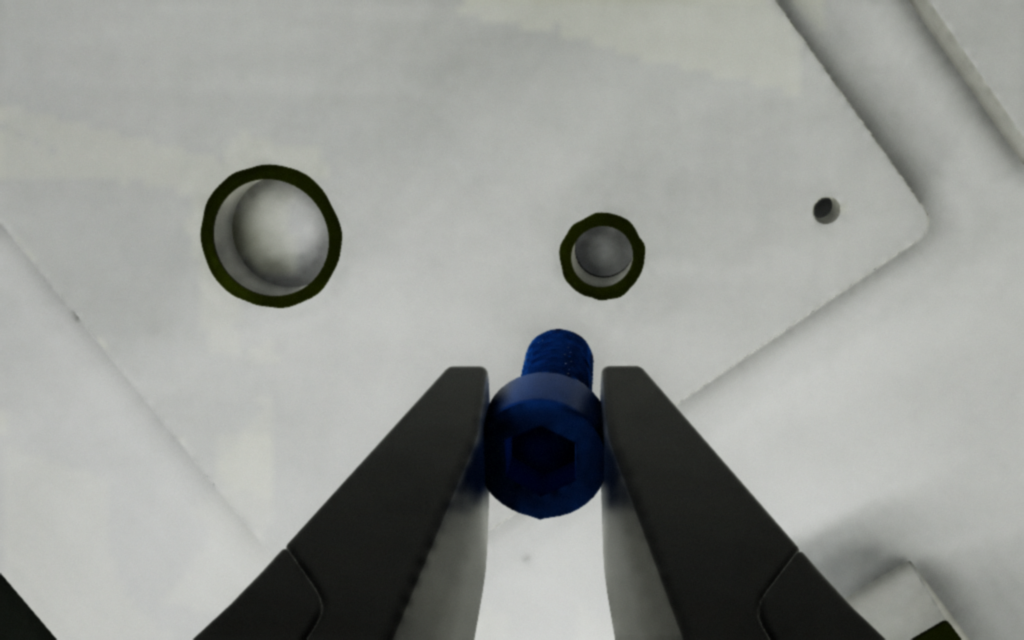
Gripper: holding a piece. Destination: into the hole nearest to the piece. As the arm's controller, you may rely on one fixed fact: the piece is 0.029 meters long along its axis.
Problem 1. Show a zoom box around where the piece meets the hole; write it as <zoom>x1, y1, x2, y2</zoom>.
<zoom>390, 200, 730, 540</zoom>
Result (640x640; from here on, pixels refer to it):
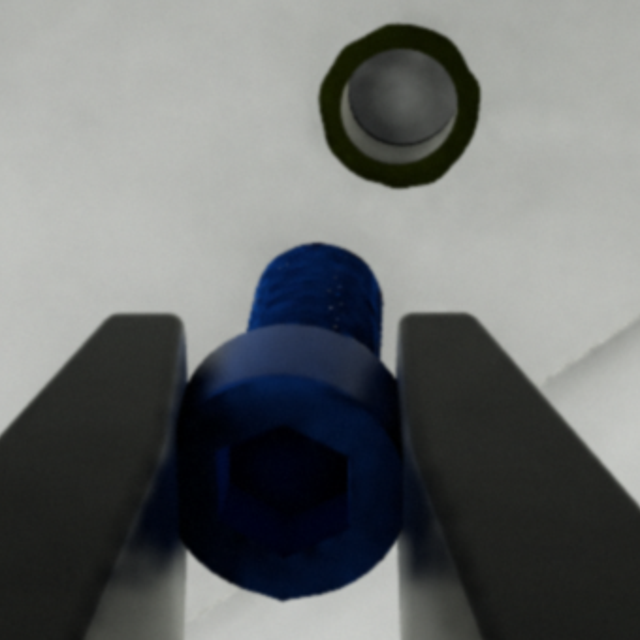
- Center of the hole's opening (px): (399, 107)
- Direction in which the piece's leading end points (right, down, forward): [0.10, -0.32, 0.94]
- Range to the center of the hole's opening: 15.3 cm
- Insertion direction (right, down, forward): [0.12, -0.21, 0.97]
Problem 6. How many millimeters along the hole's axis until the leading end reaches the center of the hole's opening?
Can't tell exactly when looking along the axis: roughly 17 to 33 mm. A side view would settle it.
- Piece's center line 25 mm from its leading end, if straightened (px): (281, 417)
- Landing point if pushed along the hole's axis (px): (346, 215)
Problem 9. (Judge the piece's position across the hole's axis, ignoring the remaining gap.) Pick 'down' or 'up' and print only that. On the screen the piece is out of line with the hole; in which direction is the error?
down
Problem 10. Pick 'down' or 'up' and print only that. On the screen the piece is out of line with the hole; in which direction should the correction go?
up
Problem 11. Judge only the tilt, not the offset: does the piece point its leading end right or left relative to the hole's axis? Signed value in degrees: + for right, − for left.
-1
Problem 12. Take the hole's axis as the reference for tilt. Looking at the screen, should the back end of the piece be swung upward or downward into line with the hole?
upward
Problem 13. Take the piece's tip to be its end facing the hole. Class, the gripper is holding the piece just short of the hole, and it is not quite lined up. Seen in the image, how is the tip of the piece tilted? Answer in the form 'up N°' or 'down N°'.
up 6°
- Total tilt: 6°
